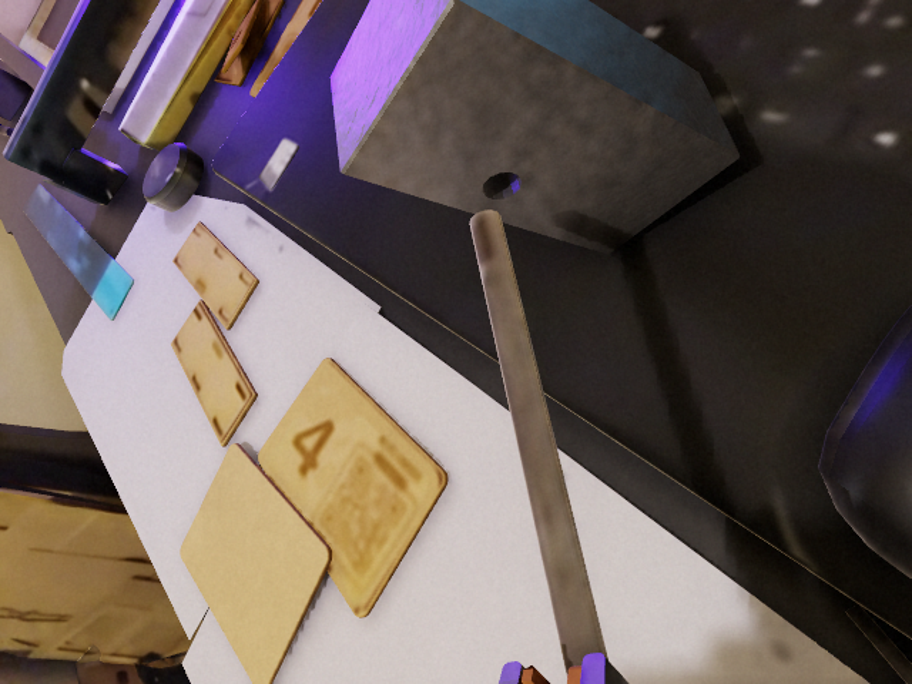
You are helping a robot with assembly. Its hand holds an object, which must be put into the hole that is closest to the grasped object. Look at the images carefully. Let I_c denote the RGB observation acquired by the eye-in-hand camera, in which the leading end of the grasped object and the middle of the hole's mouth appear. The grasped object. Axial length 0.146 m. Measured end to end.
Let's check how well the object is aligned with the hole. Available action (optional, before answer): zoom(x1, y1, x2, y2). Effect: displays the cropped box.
zoom(380, 140, 630, 390)
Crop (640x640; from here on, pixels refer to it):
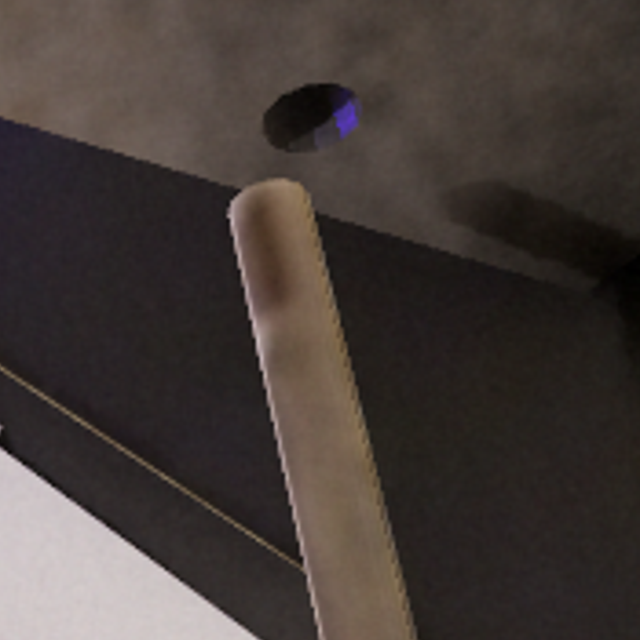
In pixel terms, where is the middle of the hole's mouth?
[311, 118]
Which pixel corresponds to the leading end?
[268, 204]
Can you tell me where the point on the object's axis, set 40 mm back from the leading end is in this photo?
[354, 577]
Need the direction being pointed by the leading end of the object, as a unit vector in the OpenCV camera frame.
[-0.17, -0.90, 0.41]
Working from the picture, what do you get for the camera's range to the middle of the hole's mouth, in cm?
16.0 cm
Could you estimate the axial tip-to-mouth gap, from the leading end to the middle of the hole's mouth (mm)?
12.8 mm
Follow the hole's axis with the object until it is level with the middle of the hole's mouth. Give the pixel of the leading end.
[245, 103]
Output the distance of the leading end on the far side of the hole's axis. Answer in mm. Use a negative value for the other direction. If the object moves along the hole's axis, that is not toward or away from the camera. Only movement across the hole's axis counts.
-5.1
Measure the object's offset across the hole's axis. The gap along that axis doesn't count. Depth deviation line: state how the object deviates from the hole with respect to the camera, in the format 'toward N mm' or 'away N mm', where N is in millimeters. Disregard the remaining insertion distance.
toward 5.1 mm
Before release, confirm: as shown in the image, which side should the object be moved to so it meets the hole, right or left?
Right
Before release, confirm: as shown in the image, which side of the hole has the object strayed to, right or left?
Left
